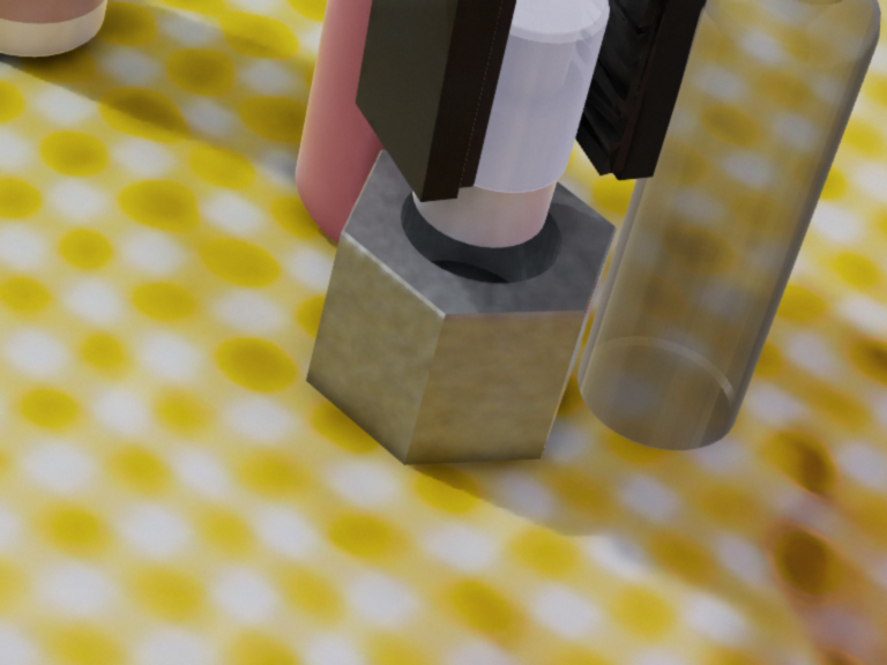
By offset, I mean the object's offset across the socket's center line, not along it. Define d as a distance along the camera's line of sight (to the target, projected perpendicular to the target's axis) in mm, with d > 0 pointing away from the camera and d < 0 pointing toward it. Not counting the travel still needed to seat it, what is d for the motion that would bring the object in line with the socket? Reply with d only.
-3

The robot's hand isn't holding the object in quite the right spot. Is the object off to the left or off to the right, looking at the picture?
It's off to the left.
